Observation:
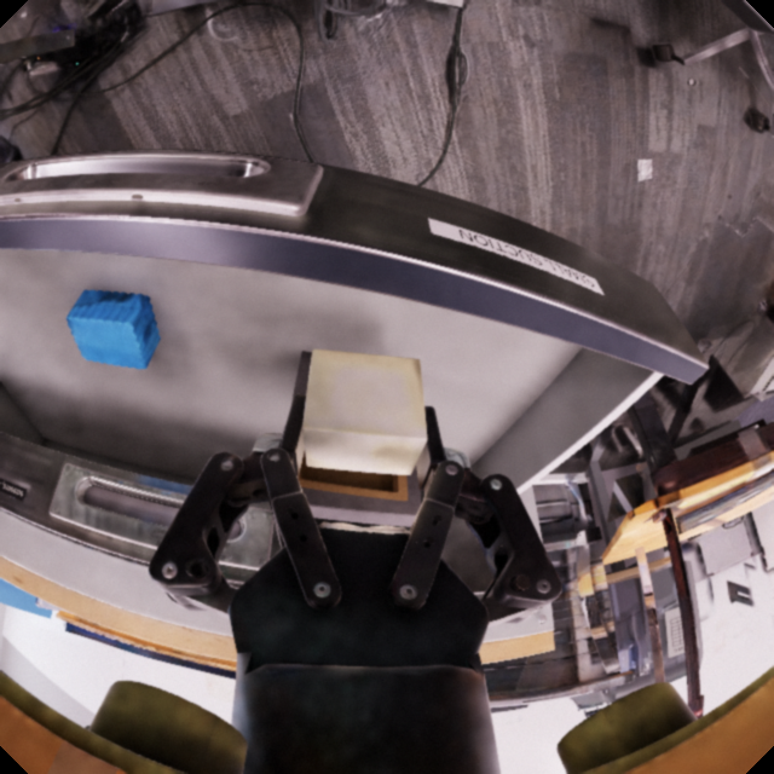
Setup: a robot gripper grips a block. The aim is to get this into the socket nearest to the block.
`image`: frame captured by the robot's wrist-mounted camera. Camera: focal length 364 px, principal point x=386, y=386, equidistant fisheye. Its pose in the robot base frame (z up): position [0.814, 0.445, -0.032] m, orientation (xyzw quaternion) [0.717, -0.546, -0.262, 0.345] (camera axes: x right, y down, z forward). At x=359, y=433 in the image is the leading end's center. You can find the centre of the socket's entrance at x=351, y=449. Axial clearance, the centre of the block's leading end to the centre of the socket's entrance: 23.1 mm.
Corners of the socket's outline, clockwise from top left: x=308, y=407, x=397, y=421, x=398, y=492, x=298, y=480
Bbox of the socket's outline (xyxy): [298, 407, 398, 492]
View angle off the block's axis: 28.7°
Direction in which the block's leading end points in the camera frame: [-0.15, 0.58, 0.80]
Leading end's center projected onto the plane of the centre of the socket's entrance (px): x=351, y=453
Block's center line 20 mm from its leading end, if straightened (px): x=368, y=412
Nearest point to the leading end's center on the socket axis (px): x=359, y=429

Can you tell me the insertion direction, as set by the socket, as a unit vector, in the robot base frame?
[-1.00, 0.00, 0.00]

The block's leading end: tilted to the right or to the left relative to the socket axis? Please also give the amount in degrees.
5.8° right

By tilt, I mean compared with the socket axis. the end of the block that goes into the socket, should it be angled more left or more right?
left

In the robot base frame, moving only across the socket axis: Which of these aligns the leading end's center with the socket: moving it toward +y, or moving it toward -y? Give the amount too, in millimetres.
0.3 mm +y

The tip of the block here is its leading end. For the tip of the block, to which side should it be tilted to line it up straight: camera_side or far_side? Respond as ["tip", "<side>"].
["tip", "camera_side"]

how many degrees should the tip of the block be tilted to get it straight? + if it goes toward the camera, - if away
+4.6°

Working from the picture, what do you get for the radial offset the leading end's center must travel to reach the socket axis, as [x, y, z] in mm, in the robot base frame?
[0.0, 0.3, -2.5]

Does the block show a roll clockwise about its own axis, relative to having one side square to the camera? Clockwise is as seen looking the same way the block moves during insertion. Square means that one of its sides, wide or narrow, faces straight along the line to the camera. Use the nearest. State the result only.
No

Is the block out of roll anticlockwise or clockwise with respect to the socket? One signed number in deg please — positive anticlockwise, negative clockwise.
0.5

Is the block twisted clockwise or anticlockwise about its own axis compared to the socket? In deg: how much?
0.5° anticlockwise
